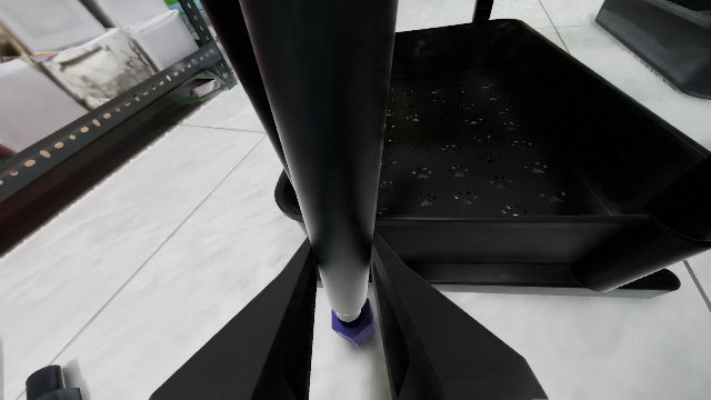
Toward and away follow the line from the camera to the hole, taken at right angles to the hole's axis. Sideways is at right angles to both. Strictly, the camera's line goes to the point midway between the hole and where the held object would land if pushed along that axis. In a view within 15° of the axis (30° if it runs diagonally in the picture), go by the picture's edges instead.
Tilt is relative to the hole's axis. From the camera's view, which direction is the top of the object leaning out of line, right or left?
Right
